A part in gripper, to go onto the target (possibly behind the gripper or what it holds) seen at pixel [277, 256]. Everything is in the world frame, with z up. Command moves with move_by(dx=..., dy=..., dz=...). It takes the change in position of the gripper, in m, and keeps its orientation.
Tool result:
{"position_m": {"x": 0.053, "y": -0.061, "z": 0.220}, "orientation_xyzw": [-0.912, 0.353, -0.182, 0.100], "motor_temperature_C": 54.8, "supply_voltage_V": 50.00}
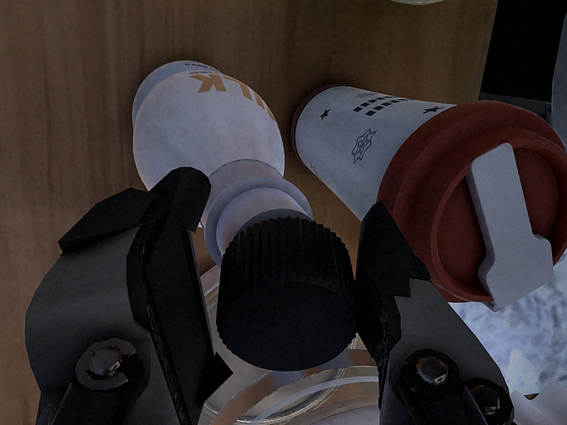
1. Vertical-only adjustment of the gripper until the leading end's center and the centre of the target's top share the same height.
move_by(dx=0.000, dy=0.000, dz=-0.007)
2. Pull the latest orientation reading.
[-0.912, 0.353, -0.182, 0.100]
